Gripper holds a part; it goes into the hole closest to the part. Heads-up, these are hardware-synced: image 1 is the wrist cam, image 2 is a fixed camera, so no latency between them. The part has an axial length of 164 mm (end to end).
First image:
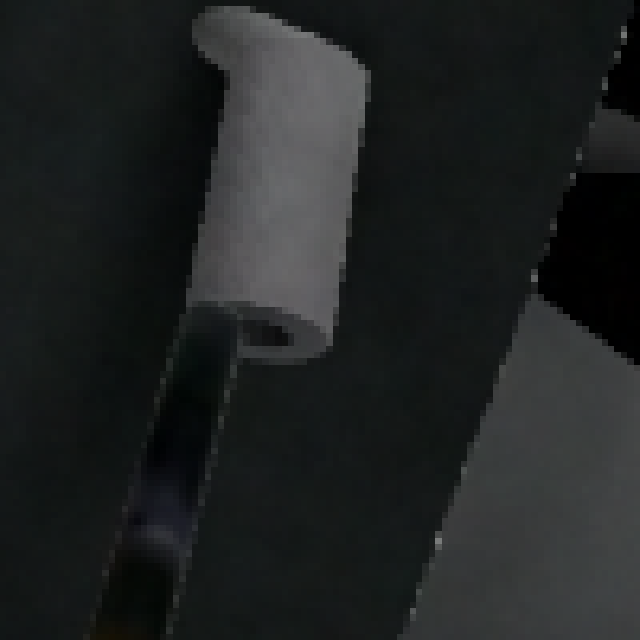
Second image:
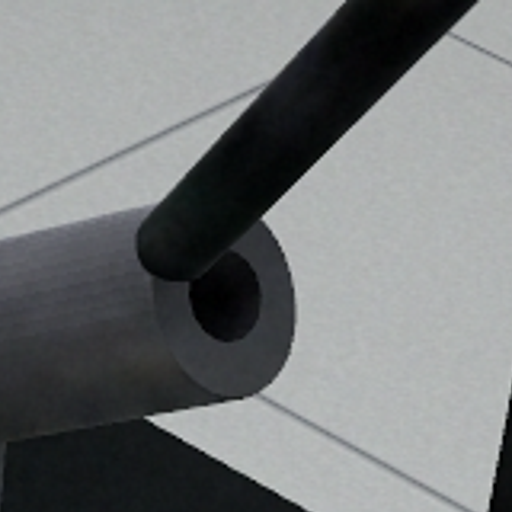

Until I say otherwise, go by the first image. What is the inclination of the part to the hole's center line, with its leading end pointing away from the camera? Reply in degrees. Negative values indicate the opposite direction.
23.3
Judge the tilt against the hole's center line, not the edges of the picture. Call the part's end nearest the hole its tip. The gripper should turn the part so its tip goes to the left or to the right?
So the tip goes to the left.
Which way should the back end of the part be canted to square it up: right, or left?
It should be canted right.
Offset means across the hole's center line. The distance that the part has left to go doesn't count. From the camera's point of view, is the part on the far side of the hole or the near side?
The near side
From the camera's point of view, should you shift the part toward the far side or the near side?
The far side
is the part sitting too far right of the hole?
no
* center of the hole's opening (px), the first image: (256, 333)
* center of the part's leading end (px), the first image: (215, 317)
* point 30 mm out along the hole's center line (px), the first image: (215, 578)
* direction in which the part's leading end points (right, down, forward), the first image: [0.17, -0.56, 0.81]
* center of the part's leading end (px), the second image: (167, 254)
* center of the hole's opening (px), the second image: (225, 295)
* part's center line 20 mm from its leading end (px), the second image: (271, 146)
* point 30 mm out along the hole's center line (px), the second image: (487, 241)
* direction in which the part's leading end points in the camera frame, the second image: [-0.52, 0.32, 0.79]
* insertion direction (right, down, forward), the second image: [-0.78, 0.07, 0.62]
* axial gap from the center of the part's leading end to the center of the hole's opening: 1.9 mm
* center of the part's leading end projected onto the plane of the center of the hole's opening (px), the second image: (151, 257)
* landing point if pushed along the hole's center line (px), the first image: (218, 302)
